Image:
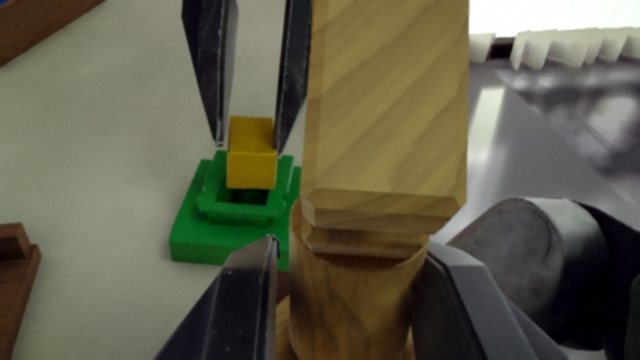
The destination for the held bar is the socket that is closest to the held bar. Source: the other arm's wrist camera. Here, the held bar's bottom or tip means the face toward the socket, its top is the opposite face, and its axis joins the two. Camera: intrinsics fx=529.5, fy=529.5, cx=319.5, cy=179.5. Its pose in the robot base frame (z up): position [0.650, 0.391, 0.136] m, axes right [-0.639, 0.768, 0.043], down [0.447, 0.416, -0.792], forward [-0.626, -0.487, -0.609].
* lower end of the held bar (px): (250, 168)
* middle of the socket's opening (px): (247, 179)
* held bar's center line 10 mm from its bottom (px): (251, 144)
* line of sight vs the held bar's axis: 56.9 deg
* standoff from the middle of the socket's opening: 4 mm
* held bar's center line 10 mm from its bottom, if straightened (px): (249, 145)
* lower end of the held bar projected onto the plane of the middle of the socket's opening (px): (251, 177)

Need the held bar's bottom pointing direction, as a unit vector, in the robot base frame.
[0.10, -0.02, -1.00]

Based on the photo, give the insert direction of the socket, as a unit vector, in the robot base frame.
[0.00, 0.00, -1.00]

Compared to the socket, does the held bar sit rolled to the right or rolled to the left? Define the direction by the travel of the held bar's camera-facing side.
right

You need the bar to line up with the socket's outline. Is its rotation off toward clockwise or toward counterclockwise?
It's off toward counterclockwise.

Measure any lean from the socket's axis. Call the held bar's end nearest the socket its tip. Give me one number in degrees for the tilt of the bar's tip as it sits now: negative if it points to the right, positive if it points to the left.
+4.7°

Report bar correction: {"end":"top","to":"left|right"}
{"end":"top","to":"left"}

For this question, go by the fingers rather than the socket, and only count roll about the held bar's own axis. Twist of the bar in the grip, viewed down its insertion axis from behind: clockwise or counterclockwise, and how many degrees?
Counterclockwise 7.8°

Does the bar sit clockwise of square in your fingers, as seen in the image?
No

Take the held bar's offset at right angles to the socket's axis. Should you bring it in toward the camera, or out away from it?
In toward the camera

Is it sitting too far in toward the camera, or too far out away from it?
Too far out away from it

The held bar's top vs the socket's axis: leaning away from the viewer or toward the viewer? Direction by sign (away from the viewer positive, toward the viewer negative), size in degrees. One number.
+3.1
